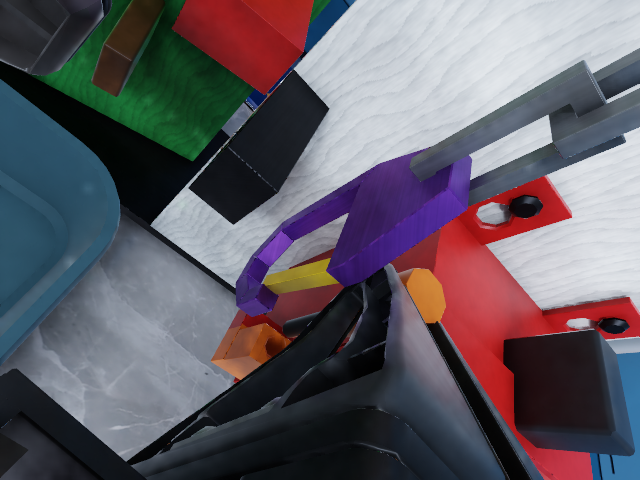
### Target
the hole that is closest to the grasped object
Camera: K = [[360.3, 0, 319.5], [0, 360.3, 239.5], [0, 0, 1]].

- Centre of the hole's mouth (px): [275, 346]
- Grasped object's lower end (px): [285, 330]
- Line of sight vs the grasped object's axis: 30 degrees
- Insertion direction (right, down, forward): [-0.65, 0.32, 0.69]
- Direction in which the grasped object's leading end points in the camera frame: [-0.57, 0.31, 0.76]
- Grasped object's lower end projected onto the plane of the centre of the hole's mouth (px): [272, 333]
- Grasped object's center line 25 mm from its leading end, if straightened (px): [322, 321]
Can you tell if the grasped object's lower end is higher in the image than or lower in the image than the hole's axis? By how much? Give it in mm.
6 mm higher
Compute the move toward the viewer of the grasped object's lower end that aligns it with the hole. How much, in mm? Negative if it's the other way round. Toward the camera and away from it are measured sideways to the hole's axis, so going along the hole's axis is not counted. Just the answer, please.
0
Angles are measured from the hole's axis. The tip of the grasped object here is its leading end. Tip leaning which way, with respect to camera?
Away from the camera.
